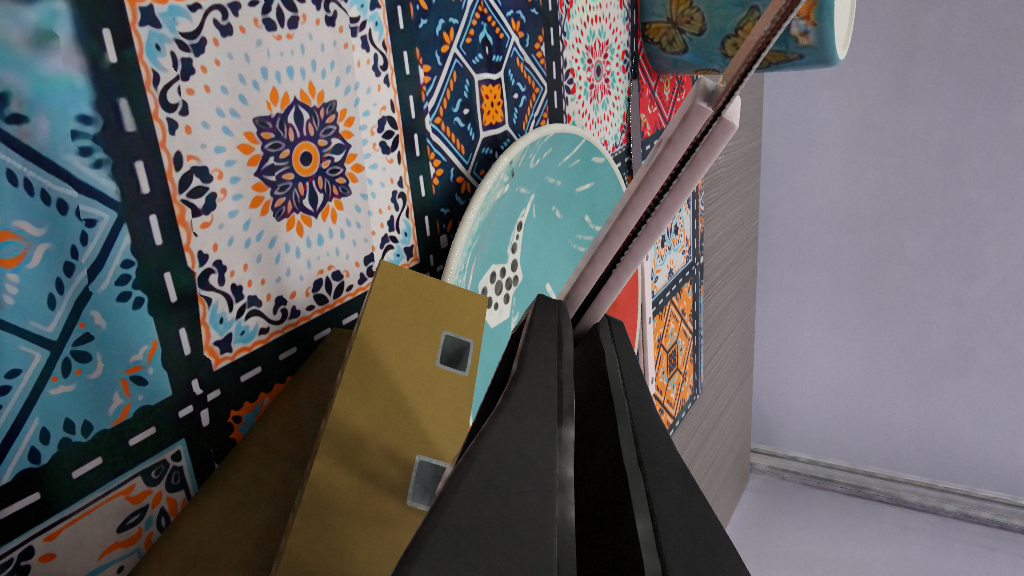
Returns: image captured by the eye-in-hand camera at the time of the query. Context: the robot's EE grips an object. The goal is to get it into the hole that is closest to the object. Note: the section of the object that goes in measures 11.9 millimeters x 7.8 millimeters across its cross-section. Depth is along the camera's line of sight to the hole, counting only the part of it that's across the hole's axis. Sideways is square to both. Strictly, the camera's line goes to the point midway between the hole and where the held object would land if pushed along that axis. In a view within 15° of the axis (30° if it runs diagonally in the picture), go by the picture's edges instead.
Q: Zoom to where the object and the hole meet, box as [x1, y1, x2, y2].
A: [350, 400, 520, 570]
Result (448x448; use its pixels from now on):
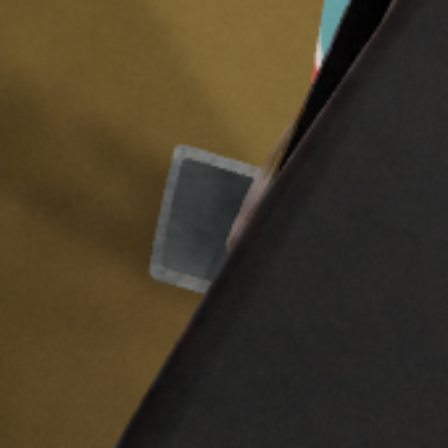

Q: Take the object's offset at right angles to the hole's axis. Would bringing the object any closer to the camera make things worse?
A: Yes

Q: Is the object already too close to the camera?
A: Yes

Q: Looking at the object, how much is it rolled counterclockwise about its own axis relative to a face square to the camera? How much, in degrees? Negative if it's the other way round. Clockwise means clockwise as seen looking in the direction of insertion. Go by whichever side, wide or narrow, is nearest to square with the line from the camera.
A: 9

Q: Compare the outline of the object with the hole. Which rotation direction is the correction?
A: Counterclockwise

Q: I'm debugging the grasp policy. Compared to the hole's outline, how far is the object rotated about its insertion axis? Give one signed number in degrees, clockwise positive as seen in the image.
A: 12°

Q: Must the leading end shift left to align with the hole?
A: yes

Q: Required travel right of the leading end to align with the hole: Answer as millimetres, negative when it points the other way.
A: -5.5

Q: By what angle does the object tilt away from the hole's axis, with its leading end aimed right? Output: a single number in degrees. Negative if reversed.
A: -1

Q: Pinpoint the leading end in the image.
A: (271, 237)

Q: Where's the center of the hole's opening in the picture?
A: (212, 222)

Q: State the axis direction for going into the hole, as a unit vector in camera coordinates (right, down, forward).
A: [-0.37, 0.69, 0.63]

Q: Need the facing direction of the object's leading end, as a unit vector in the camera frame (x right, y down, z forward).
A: [-0.39, 0.68, 0.62]

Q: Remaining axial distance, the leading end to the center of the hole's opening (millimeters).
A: 6.1 mm

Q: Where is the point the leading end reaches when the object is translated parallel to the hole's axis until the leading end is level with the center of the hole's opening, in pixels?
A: (250, 271)
